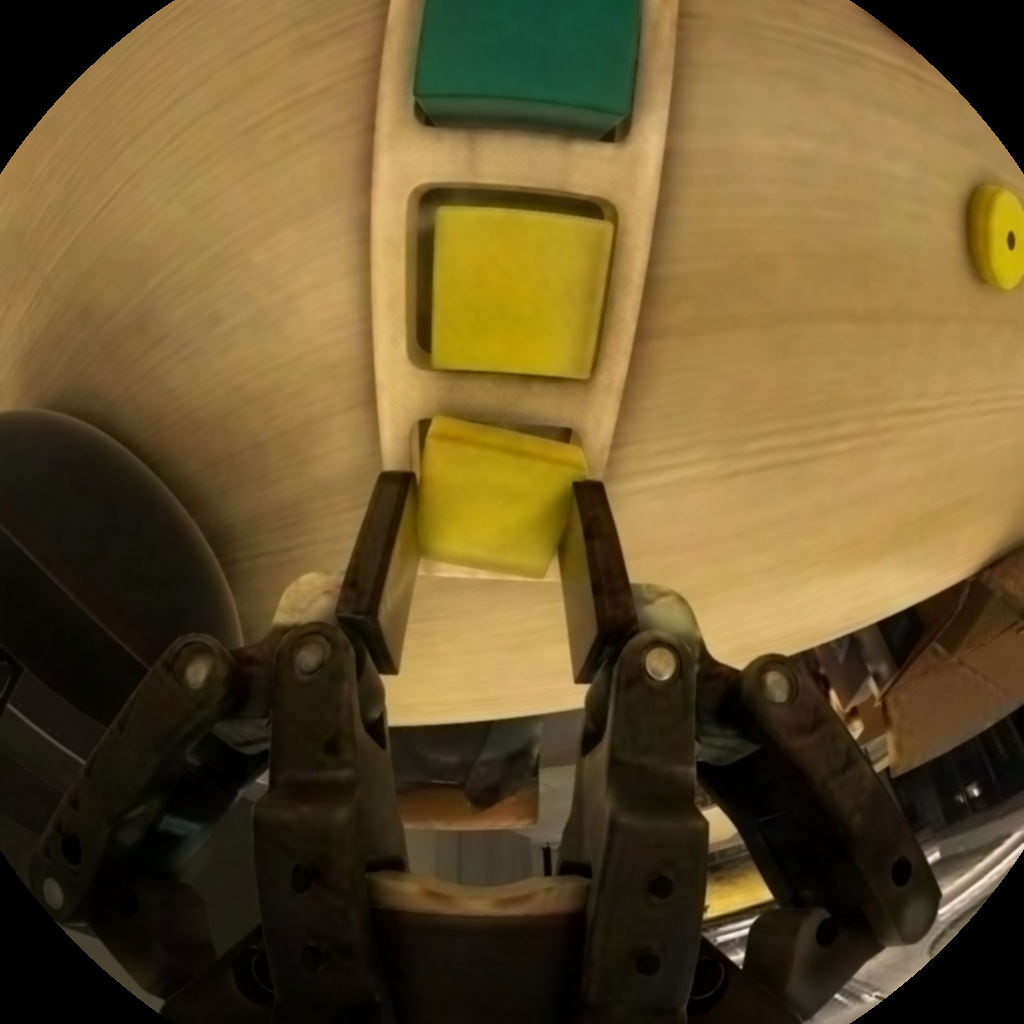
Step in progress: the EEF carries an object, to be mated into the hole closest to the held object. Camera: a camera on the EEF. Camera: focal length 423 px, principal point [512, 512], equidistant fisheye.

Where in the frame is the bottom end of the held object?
[493, 489]
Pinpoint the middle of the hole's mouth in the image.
[491, 493]
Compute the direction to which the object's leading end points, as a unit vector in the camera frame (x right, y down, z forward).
[-0.01, -0.60, 0.80]
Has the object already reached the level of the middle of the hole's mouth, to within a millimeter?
No
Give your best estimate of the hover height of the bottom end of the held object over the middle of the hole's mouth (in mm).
5 mm
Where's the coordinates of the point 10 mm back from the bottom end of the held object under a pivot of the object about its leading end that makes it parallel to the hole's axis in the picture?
[492, 516]
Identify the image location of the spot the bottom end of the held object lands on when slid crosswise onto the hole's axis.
[491, 506]
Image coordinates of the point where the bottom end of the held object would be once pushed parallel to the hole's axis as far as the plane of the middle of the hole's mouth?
[493, 477]
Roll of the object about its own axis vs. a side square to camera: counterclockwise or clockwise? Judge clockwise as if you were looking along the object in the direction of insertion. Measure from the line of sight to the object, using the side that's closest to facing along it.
Clockwise
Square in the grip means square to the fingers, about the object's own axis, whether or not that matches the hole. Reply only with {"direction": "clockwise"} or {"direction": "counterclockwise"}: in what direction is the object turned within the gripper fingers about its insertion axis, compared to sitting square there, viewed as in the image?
{"direction": "clockwise"}
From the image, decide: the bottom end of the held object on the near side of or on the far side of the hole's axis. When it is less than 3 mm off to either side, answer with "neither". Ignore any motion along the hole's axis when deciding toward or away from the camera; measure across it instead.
Near side
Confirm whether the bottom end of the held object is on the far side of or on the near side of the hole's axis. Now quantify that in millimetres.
Near side, 5 mm
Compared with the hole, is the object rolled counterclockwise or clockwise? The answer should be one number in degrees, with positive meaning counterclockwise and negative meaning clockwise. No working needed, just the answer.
-9
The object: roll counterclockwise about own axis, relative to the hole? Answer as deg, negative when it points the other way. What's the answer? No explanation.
-9
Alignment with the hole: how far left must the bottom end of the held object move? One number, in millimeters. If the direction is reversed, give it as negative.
0
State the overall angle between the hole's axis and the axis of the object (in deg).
2°
